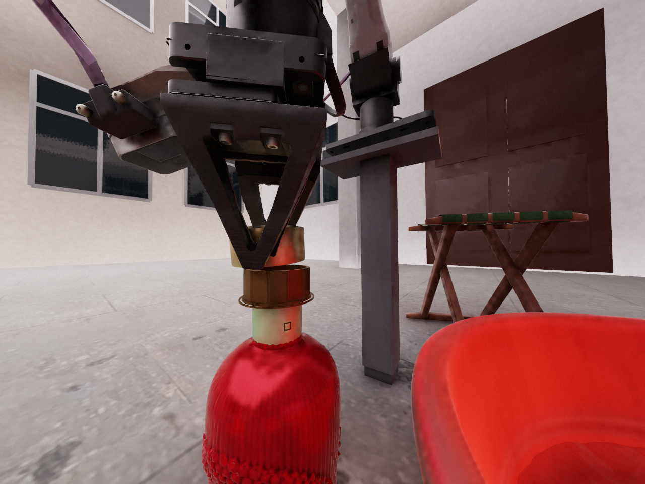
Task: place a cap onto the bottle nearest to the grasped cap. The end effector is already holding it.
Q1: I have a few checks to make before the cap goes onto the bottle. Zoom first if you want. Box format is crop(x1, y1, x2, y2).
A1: crop(190, 210, 330, 350)
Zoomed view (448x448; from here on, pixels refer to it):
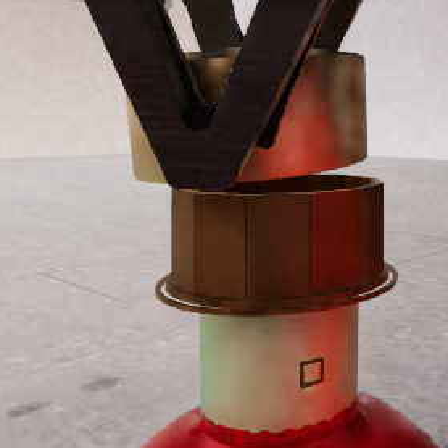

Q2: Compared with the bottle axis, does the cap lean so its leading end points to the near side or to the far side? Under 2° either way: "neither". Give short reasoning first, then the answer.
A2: If it were straight, the cap would be seen about 86° from end-on
It's seen about 83° from end-on
Its top leans 86 - 83 = 3° to the near side, so its leading end points to the far side
Final answer: Far side

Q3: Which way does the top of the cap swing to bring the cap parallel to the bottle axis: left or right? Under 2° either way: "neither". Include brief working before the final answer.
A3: Leading end at x=256, y=165
10 mm back along its center line: x=253, y=118
If it were straight, that would be at x=256, y=117
The difference has a component of 3.0 px left
At about 4.88 px/mm, that's 3.0 / 4.88 = 0.6 mm
Its top leans asin(0.6 / 10) = 3° that way, so its leading end points right
Final answer: Right

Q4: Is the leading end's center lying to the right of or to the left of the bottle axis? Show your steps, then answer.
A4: Leading end at x=256, y=165, bottle at x=281, y=182
Gap along the axis ≈ 3.2 mm
Pushed straight on, it lands at x=256, y=180
Its miss has a component of 25.2 px left
Scale that way ≈ 4.93 px/mm
Offset = 25.2 / 4.93 = 5.1 mm
Final answer: Left

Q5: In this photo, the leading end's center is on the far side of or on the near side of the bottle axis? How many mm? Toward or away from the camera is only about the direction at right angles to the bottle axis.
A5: Hard to tell from this view: somewhere between 2.0 mm to the near side and 11.0 mm to the far side. I'd look again from closer, or from another side.

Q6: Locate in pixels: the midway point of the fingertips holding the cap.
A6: x=240, y=156

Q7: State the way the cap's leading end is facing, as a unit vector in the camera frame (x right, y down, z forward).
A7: [0.06, 1.00, 0.04]

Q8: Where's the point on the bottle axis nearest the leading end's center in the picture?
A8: x=281, y=166
